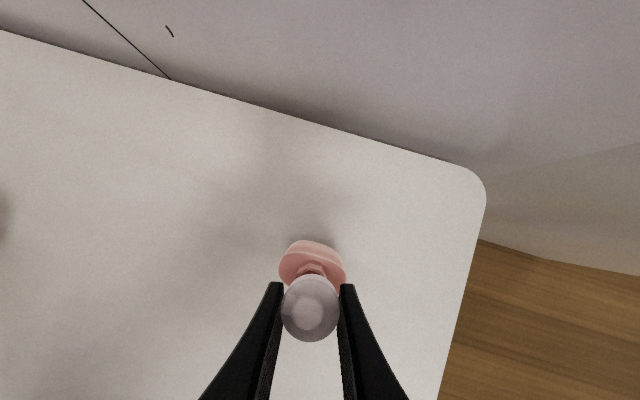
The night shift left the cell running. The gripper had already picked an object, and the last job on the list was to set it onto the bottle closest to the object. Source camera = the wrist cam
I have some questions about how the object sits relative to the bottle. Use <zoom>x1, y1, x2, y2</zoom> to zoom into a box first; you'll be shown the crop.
<zoom>260, 230, 370, 340</zoom>
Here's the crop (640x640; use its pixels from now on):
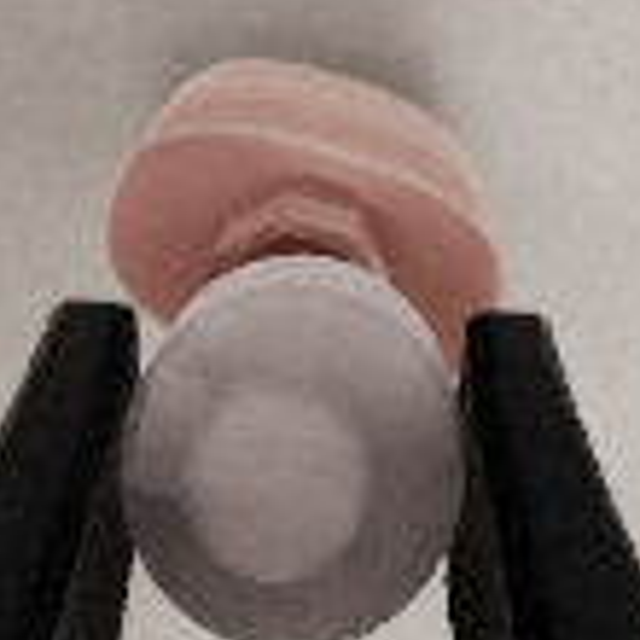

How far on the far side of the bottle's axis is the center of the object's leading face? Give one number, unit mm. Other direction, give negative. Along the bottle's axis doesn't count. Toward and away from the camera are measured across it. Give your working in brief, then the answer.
Leading end at x=299, y=410, bottle at x=293, y=319
Gap along the axis ≈ 23.1 mm
Pushed straight on, it lands at x=309, y=324
Its miss has a component of 3.3 px away from the camera
Scale that way ≈ 10.2 px/mm
Offset = 3.3 / 10.2 = 0.3 mm
So: 0.3

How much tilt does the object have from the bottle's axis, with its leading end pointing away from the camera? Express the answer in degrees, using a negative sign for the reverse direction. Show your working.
Leading end at x=299, y=410
10 mm back along its center line: x=294, y=450
If it were straight, that would be at x=294, y=459
The difference has a component of 9.2 px towards the camera
At about 13.7 px/mm, that's 9.2 / 13.7 = 0.7 mm
Its rear end leans asin(0.7 / 10) = 4° that way, so its leading end points away from the camera
So: 4

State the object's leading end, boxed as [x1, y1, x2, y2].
[147, 252, 451, 573]

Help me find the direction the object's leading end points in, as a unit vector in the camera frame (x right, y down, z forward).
[0.01, 0.14, 0.99]

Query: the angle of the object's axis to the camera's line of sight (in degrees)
16°

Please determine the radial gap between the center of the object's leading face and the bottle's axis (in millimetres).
1.7 mm
